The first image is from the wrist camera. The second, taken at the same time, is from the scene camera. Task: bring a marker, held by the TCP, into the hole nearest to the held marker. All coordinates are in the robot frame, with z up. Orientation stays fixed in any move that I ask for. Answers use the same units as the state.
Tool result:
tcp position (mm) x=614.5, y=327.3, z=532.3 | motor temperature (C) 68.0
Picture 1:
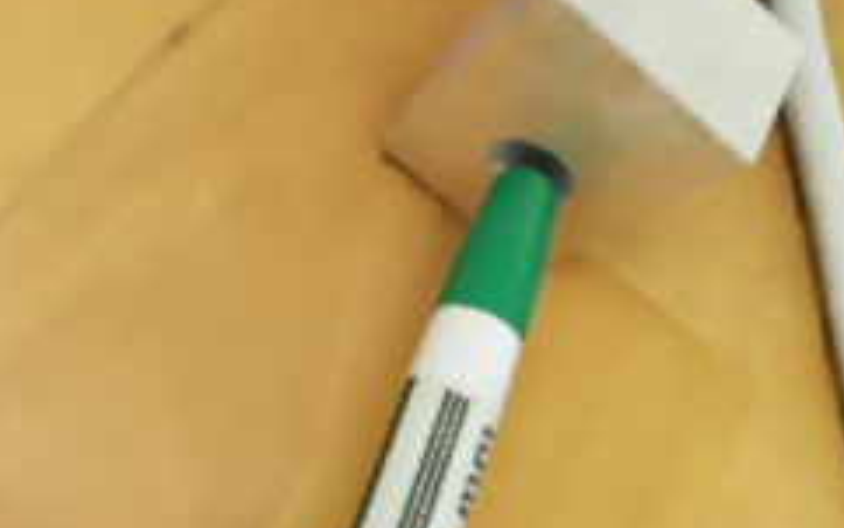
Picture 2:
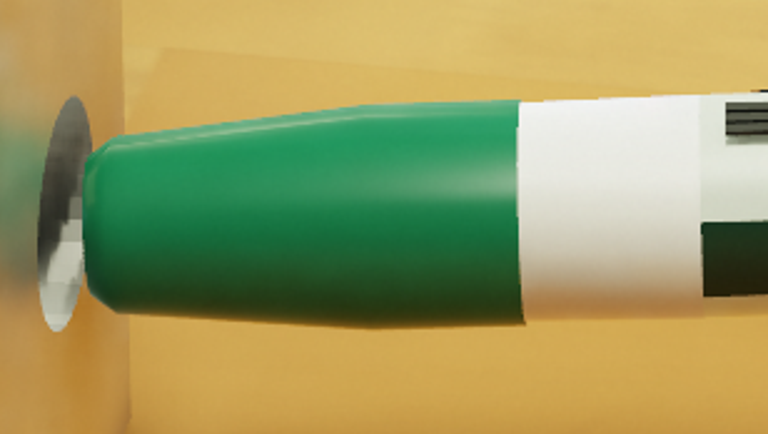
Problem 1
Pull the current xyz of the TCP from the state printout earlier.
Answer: x=614.5, y=327.3, z=532.3
